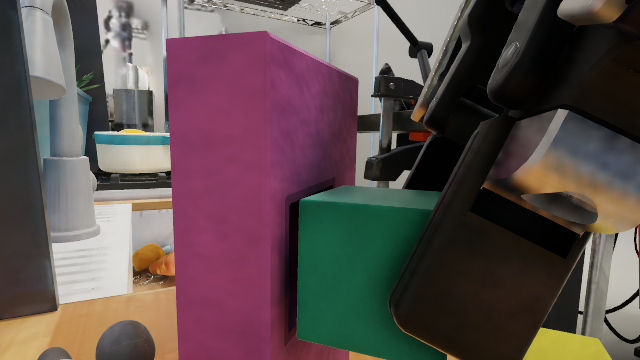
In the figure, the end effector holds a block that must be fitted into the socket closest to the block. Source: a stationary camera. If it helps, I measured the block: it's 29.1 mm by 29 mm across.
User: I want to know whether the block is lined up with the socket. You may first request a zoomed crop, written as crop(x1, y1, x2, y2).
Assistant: crop(150, 20, 490, 360)
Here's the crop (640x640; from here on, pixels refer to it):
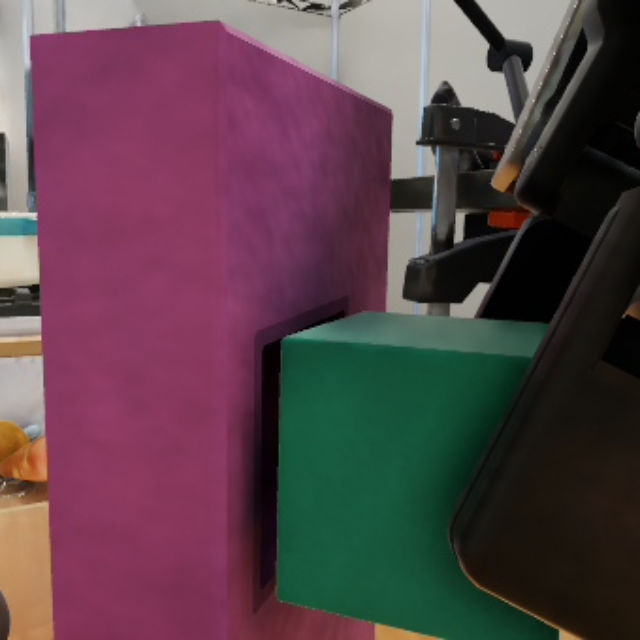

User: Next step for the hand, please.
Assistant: Twist the block 2.7° anticlockwise, as seen from its tail end. Shift the block 7.3 mm away from the viewer. Then slide it straight in.

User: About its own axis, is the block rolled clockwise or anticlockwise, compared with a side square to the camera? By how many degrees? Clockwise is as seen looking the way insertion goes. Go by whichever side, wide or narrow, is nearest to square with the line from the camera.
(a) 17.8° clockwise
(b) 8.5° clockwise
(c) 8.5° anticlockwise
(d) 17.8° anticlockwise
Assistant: d

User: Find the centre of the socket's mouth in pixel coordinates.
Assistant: (307, 433)

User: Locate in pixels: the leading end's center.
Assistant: (323, 435)

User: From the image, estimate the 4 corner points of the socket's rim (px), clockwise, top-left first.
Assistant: (262, 346), (344, 309), (340, 494), (260, 592)

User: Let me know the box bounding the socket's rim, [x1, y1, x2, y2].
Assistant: [260, 309, 344, 592]

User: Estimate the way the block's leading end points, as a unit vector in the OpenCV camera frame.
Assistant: [-0.93, -0.06, 0.35]

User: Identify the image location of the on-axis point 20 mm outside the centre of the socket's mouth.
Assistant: (453, 454)

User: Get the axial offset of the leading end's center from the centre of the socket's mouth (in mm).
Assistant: 4.8 mm

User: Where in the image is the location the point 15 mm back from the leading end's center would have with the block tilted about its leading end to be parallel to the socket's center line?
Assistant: (442, 453)

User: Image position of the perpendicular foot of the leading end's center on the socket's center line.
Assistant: (340, 437)

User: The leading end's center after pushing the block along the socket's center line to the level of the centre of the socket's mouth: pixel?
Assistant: (288, 430)
